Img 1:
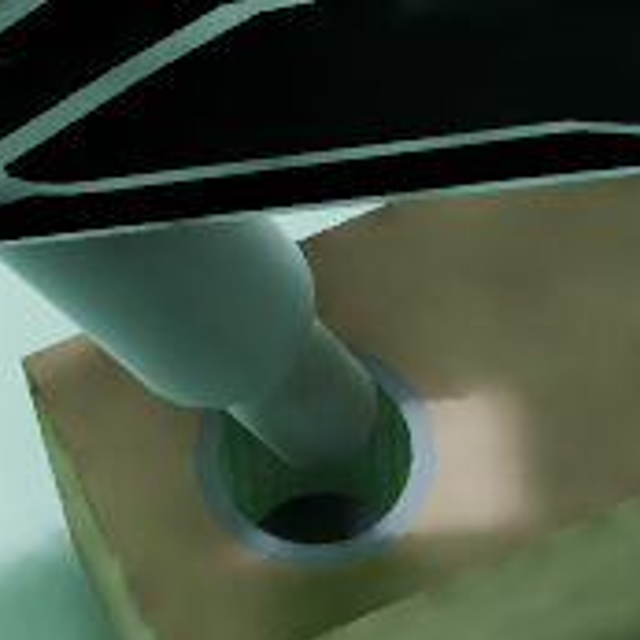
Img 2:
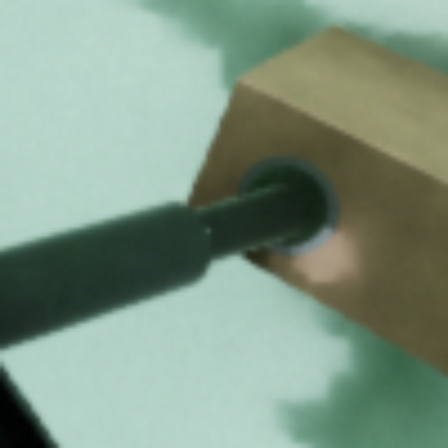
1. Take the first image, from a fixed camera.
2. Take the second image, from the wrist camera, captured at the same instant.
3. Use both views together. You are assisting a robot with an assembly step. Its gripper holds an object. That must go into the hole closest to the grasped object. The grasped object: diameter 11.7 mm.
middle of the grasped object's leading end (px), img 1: (321, 412)
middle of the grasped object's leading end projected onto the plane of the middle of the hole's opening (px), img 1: (323, 431)
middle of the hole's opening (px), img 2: (286, 206)
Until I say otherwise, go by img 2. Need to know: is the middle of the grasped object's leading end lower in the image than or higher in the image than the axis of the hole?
higher
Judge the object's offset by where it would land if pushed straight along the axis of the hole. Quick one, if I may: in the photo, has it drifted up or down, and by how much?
Up, 0.9 mm
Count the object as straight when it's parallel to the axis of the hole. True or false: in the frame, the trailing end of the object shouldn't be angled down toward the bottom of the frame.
False
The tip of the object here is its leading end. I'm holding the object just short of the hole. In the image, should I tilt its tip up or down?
Up
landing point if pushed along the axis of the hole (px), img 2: (295, 203)
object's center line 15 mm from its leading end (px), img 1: (256, 348)
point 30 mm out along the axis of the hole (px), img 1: (299, 258)
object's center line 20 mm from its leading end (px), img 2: (193, 239)
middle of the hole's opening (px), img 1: (315, 453)
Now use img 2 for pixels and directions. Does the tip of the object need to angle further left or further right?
Further left
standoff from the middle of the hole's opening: 3.3 mm
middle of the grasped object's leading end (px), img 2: (286, 210)
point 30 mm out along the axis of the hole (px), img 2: (191, 280)
